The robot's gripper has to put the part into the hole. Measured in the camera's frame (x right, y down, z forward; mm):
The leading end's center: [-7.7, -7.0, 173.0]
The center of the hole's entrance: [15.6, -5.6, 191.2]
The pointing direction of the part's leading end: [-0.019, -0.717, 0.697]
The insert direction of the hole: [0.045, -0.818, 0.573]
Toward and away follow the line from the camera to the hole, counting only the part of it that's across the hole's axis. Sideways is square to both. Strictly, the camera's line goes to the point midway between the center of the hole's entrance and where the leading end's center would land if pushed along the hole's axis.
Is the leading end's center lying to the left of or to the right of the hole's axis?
Left

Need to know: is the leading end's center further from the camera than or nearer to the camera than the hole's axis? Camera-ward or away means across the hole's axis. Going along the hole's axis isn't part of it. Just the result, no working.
Nearer

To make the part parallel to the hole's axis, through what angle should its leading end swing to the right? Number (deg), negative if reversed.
4

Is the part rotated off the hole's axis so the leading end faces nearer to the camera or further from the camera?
Further
